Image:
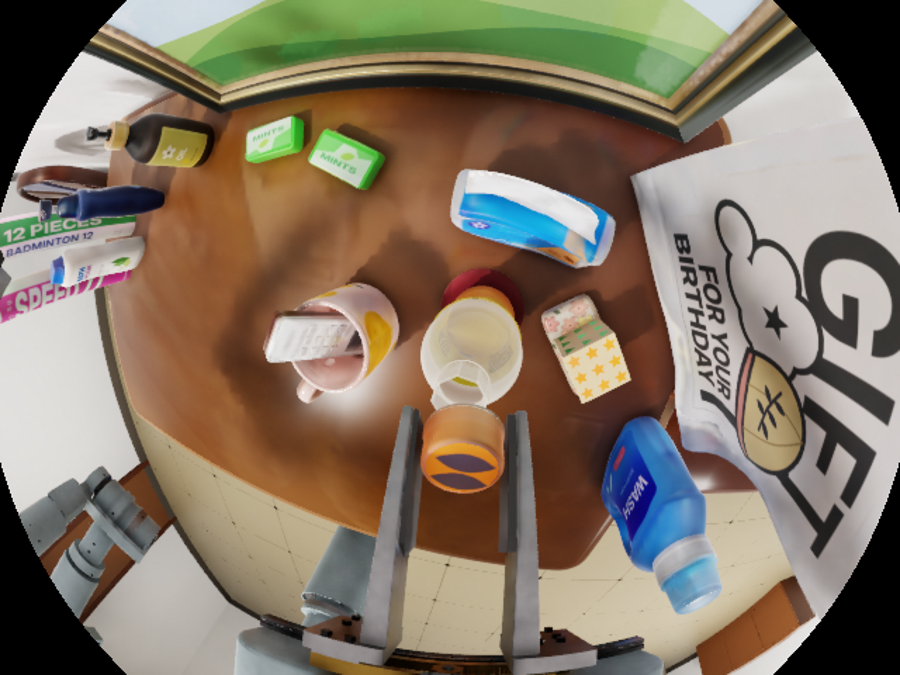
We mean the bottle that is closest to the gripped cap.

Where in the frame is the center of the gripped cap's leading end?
(464, 434)

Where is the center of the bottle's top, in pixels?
(459, 400)

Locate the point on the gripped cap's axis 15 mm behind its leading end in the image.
(462, 460)

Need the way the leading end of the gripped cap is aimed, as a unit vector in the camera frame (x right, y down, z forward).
[0.07, -0.41, 0.91]

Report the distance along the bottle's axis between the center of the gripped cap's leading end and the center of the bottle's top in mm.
25.2 mm

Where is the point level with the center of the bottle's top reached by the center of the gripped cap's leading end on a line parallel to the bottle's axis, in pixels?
(470, 404)

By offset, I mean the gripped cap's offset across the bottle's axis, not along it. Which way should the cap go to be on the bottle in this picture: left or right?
left

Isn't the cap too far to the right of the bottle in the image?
Yes

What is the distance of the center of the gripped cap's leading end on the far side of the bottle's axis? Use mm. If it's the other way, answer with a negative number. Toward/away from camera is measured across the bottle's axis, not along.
1.0

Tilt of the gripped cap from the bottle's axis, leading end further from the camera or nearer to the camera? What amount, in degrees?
nearer, 5.1 degrees

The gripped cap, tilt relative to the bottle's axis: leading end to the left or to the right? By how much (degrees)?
left, 5.5 degrees

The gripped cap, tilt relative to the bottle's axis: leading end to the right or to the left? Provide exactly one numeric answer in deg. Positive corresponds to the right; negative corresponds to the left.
-5.5
